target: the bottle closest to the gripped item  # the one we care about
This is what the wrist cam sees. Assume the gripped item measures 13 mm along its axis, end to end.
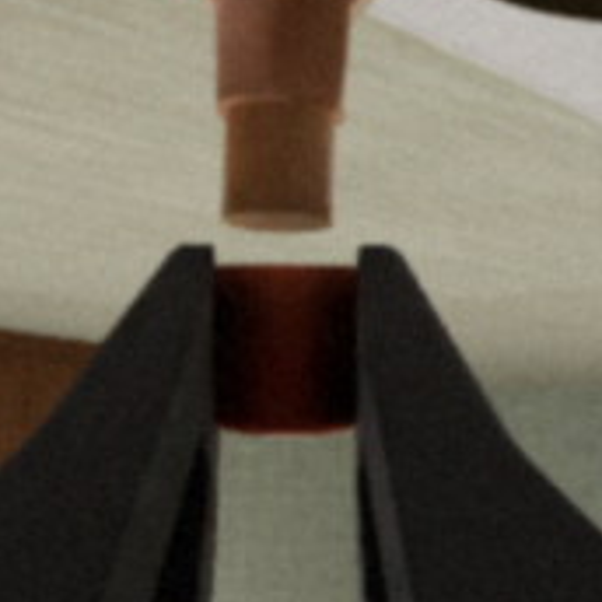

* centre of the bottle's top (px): [277, 222]
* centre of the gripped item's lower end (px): [286, 264]
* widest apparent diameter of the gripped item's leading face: 156 px
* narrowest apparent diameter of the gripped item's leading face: 3 px
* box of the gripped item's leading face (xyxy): [208, 263, 364, 265]
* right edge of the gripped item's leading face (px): [364, 265]
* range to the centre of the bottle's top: 11.5 cm
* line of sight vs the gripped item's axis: 89°
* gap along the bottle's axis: 3.8 mm
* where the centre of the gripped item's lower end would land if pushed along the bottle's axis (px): [287, 218]
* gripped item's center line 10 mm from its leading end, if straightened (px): [282, 388]

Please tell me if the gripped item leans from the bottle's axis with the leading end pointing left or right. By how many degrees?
2° left

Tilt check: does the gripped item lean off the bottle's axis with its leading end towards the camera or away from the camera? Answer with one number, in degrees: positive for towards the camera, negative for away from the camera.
8

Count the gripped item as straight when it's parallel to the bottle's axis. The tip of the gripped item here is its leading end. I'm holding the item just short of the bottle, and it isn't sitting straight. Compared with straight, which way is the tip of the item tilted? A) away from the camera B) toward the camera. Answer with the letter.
B

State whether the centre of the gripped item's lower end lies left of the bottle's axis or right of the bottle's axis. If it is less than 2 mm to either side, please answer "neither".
neither
